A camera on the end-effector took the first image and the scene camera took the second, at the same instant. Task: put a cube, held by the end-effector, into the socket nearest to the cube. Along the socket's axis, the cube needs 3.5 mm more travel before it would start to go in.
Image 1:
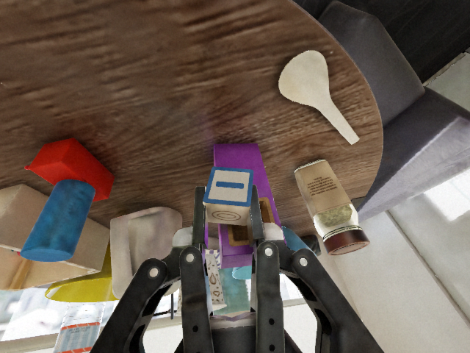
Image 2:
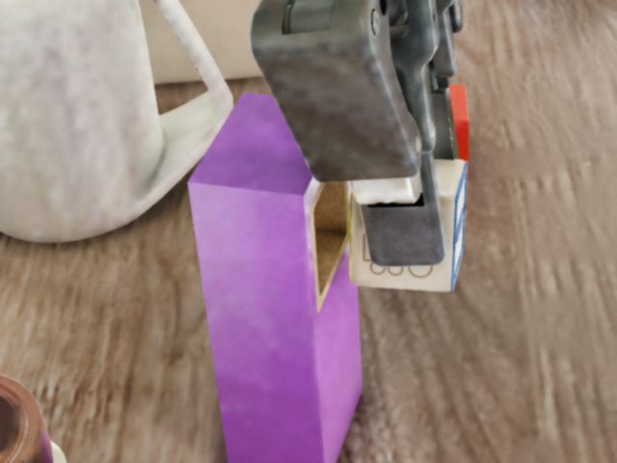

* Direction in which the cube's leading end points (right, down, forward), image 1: [-0.02, 0.63, 0.77]
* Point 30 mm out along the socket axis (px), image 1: (257, 198)
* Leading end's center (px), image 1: (229, 207)
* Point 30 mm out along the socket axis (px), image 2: (435, 234)
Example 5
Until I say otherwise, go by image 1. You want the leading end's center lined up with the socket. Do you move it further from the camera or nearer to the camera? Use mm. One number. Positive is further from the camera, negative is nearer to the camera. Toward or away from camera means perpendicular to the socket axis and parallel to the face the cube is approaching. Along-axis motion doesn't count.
-4
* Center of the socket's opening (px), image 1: (250, 219)
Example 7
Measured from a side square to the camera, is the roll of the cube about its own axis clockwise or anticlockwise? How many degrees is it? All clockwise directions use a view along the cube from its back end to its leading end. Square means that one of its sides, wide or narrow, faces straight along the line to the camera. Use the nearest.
9° clockwise
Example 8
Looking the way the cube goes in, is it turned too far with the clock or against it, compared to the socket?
With it
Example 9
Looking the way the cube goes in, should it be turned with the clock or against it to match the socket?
Against it
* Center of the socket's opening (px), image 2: (331, 222)
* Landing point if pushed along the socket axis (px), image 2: (346, 217)
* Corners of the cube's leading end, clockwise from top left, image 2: (367, 154), (366, 247), (348, 286), (349, 188)
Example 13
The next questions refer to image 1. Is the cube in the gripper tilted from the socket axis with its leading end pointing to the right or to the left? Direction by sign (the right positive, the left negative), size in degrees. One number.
4
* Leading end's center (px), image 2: (358, 219)
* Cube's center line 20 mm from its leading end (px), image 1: (229, 192)
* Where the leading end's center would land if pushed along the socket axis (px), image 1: (229, 209)
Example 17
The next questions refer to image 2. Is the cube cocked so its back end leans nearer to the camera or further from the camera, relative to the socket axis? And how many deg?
3° further
